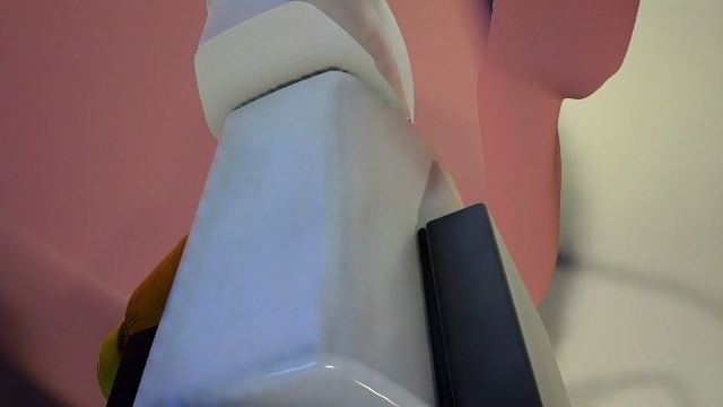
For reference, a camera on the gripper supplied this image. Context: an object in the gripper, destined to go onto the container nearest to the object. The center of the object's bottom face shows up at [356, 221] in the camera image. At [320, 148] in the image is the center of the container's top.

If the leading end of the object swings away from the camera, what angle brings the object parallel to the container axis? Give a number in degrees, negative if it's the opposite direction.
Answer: 0

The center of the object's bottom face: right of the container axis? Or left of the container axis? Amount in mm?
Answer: 4 mm right

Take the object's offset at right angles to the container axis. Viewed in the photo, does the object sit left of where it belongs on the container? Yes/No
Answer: No

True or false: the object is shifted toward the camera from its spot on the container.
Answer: False

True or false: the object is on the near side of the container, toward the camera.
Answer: False

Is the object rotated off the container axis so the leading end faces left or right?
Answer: Right

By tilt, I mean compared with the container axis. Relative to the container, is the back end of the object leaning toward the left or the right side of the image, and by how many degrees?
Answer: Toward the left side, 4 degrees
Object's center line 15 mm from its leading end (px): [356, 299]
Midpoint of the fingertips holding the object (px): [341, 327]
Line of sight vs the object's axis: 39°
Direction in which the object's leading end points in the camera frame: [0.00, -0.61, 0.79]
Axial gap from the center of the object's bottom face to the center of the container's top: 4 mm
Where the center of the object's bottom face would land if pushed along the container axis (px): [354, 202]
